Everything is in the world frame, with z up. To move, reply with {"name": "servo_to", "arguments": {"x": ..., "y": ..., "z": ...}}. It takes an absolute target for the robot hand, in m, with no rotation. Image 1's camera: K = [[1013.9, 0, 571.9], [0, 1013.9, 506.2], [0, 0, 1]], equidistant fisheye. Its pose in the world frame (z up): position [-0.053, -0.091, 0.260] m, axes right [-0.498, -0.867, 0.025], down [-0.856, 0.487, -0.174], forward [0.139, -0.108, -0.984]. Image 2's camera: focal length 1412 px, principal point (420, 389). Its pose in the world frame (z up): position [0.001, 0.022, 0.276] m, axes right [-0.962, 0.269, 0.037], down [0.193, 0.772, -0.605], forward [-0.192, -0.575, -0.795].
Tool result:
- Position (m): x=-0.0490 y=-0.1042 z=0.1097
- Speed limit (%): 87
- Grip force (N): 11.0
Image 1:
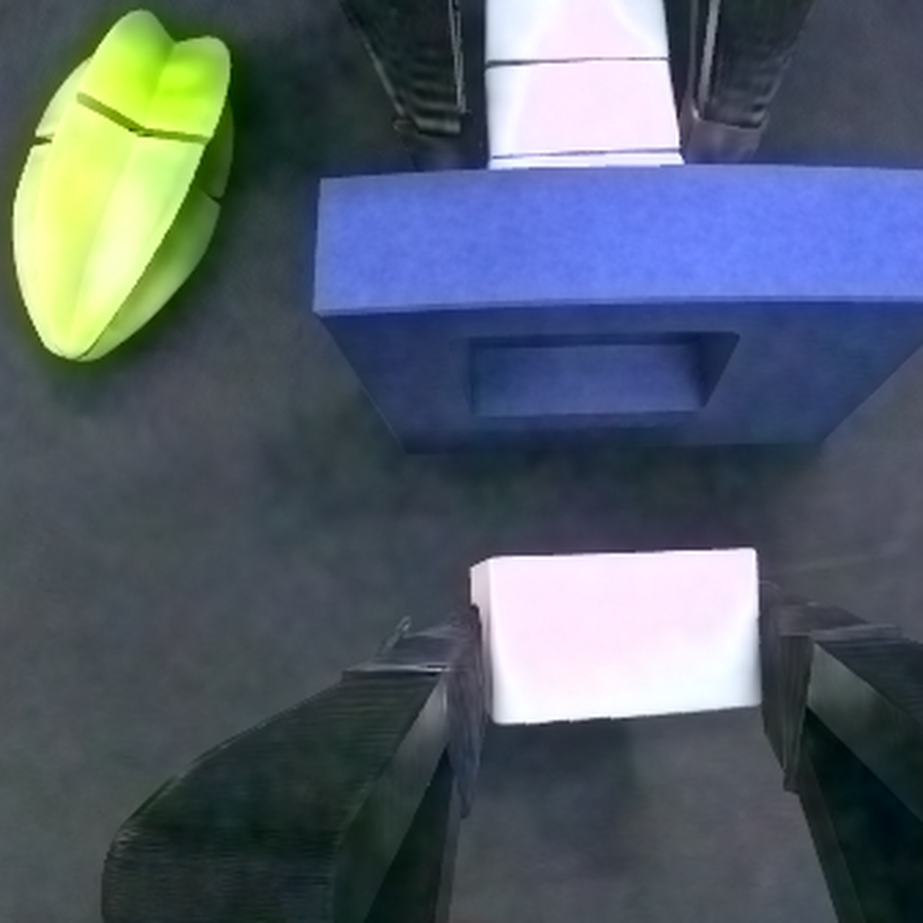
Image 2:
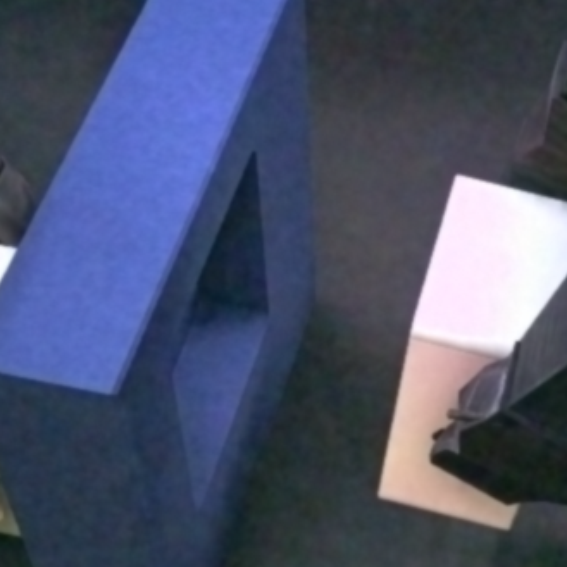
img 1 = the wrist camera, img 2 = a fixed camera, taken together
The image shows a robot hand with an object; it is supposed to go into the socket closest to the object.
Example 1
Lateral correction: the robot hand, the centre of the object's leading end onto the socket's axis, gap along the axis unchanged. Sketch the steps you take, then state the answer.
Now at x=-0.0490 y=-0.1042 z=0.1097
Move by x=-0.0001 y=-0.0001 z=-0.0086
x: -0.0490 - 0.0001 = -0.0491
y: -0.1042 - 0.0001 = -0.1043
z: 0.1097 - 0.0086 = 0.1011
Answer: {"name": "servo_to", "arguments": {"x": -0.0491, "y": -0.1043, "z": 0.1011}}
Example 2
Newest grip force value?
11.0 N
